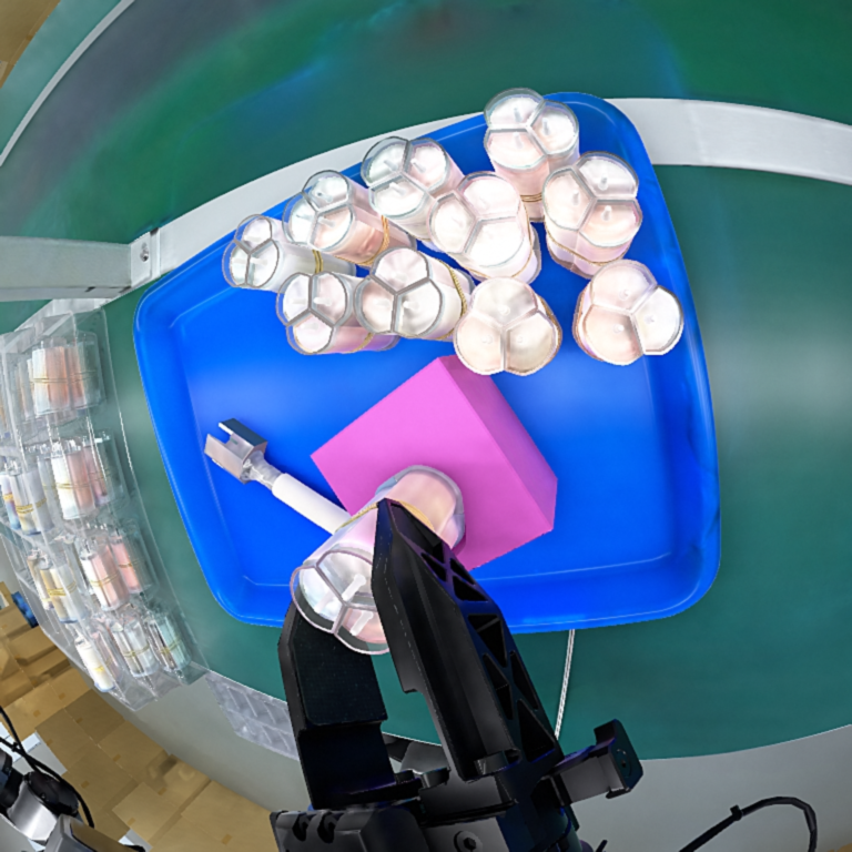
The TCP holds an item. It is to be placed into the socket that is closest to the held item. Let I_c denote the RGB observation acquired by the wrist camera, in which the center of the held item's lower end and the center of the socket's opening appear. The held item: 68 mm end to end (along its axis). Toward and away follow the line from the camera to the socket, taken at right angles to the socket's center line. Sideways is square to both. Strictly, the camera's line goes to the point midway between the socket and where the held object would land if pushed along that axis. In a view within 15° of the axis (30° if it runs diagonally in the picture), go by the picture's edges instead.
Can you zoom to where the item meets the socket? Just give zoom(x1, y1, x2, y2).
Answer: zoom(270, 390, 520, 640)
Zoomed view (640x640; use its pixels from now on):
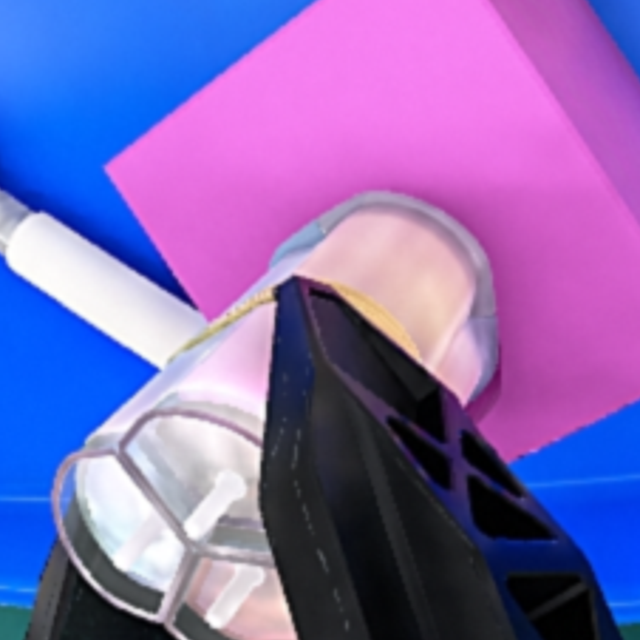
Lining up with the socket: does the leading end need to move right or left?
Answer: right
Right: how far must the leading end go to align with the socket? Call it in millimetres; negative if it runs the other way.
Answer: 3
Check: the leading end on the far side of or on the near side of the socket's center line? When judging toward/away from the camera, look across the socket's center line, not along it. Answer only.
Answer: near side
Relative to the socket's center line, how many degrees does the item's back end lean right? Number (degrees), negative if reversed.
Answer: 1
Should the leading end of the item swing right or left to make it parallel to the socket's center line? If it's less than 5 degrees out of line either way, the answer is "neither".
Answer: neither
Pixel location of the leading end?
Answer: [385, 310]
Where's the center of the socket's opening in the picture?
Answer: [388, 337]
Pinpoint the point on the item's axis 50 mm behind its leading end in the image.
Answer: [248, 482]
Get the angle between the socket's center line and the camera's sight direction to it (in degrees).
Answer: 32 degrees
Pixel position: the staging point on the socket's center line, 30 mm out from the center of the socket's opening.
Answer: [313, 429]
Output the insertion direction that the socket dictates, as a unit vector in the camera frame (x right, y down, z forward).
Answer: [0.32, -0.20, 0.93]
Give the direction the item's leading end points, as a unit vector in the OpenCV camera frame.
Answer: [0.30, -0.22, 0.93]
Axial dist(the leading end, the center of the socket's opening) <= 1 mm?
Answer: yes
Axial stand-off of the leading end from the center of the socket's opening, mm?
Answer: 1 mm
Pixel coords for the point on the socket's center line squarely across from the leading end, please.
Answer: [386, 339]
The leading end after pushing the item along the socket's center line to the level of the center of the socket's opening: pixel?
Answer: [386, 308]
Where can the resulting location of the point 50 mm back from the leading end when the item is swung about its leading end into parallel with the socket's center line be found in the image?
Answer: [239, 476]
